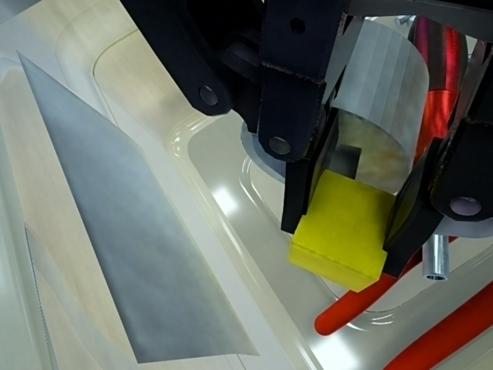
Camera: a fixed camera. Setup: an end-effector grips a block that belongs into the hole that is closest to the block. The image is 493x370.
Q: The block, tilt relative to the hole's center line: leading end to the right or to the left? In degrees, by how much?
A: 5 degrees right
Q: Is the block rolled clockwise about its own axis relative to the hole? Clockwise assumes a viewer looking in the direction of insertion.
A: Yes
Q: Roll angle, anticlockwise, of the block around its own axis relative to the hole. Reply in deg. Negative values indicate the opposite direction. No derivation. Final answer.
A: -7
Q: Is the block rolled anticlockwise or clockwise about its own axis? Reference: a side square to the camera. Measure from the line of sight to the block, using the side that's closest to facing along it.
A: Clockwise
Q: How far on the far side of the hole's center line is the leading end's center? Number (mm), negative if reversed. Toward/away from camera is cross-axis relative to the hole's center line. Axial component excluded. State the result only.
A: -0.5
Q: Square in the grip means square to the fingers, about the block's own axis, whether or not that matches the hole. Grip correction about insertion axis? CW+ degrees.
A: -4°
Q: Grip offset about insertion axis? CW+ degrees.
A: +4°
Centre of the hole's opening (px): (318, 161)
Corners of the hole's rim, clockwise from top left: (279, 131), (361, 148), (353, 187), (285, 171)
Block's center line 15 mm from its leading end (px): (338, 239)
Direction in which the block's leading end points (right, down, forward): [0.43, -0.83, 0.34]
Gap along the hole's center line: 10.5 mm
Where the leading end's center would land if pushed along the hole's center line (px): (361, 171)
